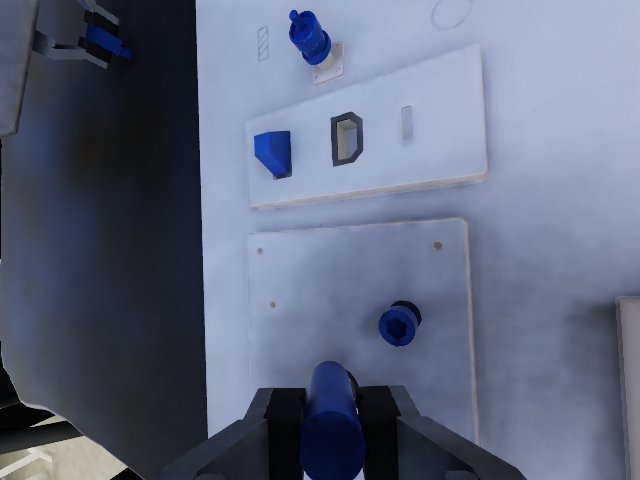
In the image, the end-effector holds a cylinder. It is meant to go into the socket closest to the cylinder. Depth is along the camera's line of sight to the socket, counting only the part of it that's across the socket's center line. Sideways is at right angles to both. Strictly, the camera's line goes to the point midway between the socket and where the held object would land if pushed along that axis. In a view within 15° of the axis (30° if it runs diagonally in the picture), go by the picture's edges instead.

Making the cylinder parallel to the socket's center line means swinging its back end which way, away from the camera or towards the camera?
Away

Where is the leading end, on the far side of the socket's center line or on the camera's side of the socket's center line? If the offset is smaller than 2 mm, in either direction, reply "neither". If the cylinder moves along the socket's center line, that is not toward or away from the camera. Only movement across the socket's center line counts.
Camera's side
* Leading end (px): [329, 380]
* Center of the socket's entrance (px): [338, 389]
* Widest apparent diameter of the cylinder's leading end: 41 px
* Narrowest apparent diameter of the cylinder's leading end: 38 px
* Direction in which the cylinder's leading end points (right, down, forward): [0.03, 0.21, 0.98]
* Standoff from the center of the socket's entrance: 12.2 mm
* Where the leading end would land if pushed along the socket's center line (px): [341, 368]
